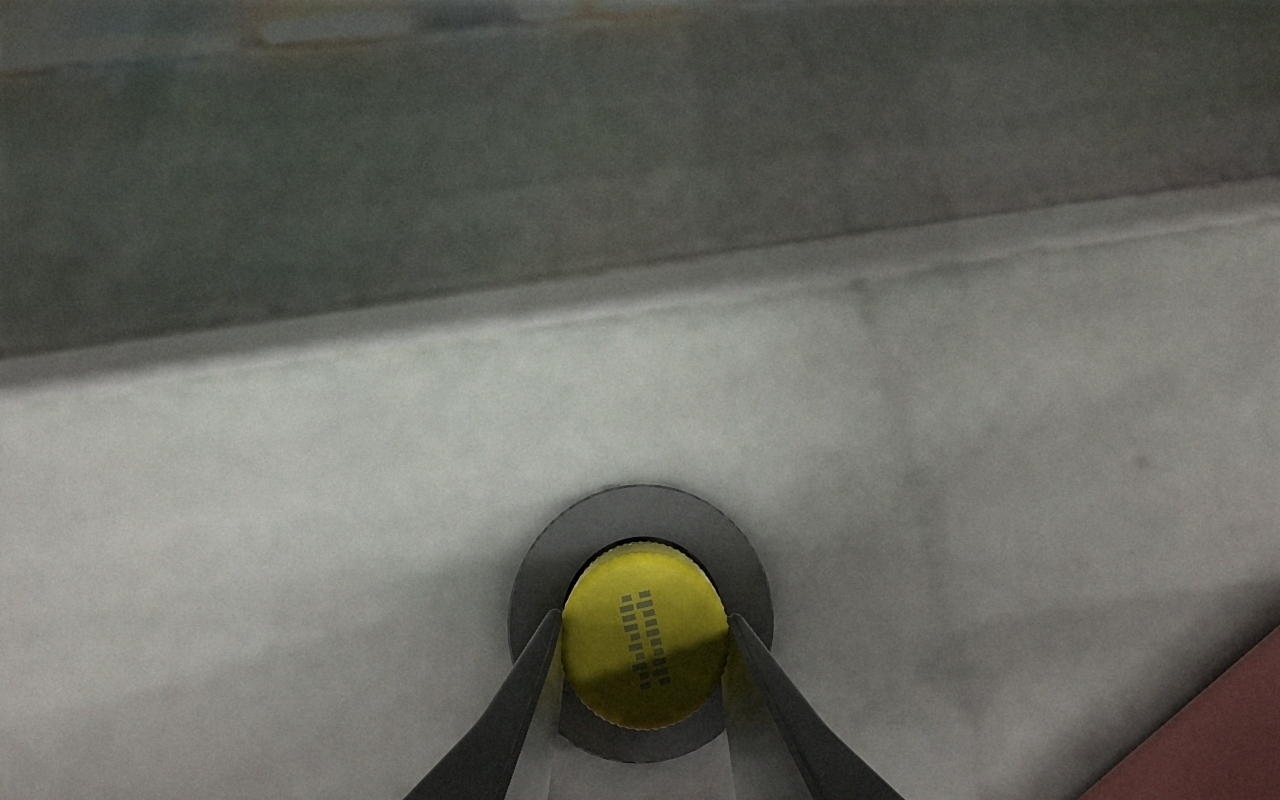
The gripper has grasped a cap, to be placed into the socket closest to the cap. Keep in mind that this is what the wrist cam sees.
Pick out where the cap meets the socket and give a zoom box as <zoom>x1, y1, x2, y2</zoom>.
<zoom>480, 470, 770, 760</zoom>
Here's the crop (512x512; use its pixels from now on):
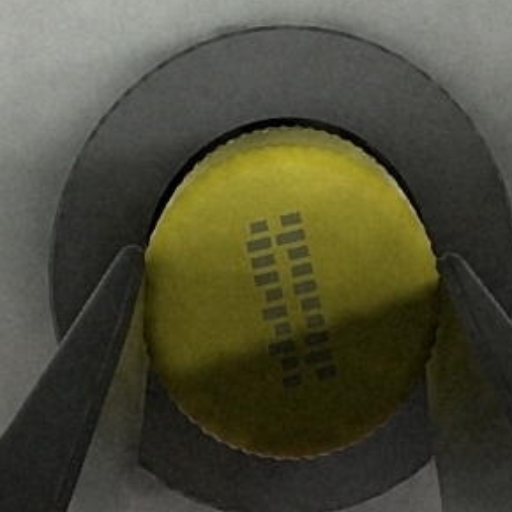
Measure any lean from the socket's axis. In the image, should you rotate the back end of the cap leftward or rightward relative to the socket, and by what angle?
Rightward, 4.8°
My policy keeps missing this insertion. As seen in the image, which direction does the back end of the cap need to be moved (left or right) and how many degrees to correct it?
Right, 4.8 degrees
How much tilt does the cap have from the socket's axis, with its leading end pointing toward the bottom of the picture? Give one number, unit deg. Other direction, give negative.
-0.6
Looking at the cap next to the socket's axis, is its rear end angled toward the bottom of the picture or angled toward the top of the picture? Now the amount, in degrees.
0.6° down
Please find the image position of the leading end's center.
x=288, y=261
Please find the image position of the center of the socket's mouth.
x=288, y=264
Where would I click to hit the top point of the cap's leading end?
x=288, y=125
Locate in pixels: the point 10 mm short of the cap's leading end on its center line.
x=289, y=280
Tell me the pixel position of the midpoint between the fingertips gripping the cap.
x=279, y=270
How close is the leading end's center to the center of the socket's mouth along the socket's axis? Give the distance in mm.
Can't tell exactly when looking along the axis: about 0 to 13 mm. A look from the side would help.
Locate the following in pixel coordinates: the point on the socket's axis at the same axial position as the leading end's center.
x=289, y=266
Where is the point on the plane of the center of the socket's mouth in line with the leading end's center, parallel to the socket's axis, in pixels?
x=287, y=259
